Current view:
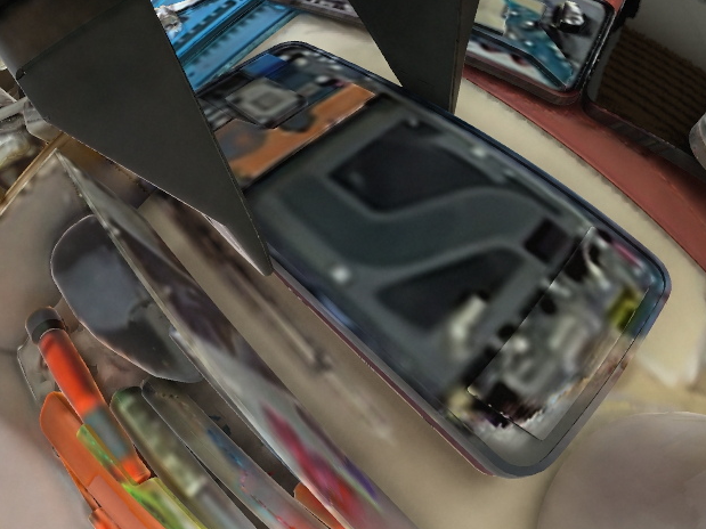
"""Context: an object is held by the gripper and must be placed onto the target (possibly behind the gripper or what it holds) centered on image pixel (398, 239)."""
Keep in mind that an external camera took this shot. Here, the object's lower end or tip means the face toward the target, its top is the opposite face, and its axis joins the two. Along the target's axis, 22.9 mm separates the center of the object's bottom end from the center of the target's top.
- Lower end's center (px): [379, 197]
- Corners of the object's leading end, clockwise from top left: [143, 145], [293, 51], [663, 288], [522, 508]
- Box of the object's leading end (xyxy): [143, 51, 663, 508]
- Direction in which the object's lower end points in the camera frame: [0.15, 0.50, 0.85]
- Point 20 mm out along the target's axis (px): [394, 212]
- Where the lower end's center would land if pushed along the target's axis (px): [386, 229]
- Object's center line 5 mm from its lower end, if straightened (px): [377, 188]
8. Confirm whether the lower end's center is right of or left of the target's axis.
Left
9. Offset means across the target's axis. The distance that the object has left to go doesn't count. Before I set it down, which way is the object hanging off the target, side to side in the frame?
Left
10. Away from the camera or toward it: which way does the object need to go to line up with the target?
toward
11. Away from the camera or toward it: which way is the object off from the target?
away
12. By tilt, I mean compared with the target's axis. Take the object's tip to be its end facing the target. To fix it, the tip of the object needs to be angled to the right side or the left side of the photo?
It needs to be angled to the right side.
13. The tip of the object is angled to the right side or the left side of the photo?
It is angled to the left side.
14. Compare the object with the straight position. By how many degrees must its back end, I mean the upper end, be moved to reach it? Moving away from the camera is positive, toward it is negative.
-11.4°
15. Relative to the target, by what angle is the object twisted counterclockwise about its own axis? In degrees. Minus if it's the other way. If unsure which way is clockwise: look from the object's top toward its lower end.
-0.3
